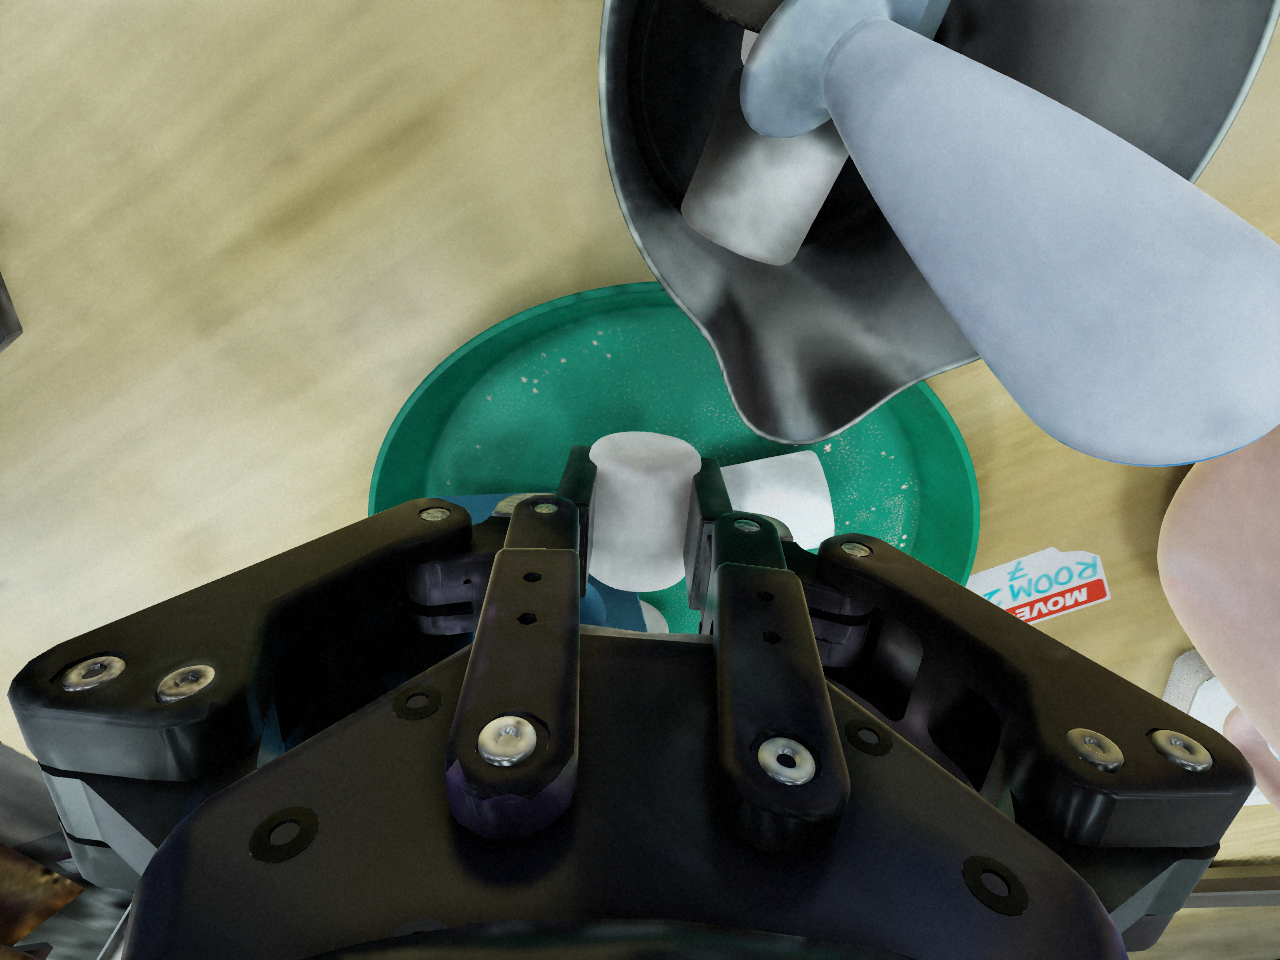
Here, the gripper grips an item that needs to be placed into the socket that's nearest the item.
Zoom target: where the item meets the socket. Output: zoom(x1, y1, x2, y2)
zoom(460, 370, 940, 850)
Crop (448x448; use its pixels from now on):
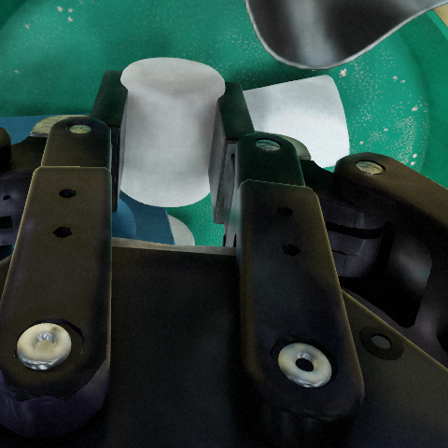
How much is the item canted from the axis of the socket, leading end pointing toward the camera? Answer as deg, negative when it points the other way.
9
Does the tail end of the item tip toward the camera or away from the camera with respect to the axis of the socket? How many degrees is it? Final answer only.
Away, 9°
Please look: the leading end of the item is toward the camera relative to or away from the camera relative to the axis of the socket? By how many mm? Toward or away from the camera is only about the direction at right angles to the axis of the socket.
Away, 14 mm
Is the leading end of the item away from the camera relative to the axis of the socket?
Yes
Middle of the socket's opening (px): (75, 227)
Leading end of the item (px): (163, 181)
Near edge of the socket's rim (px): (68, 277)
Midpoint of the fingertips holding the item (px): (170, 108)
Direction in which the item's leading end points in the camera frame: [-0.08, 0.90, 0.42]
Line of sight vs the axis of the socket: 43°
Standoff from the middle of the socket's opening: 4 mm
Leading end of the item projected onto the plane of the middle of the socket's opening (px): (162, 192)
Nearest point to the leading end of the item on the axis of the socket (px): (75, 215)
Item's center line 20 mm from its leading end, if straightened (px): (169, 123)
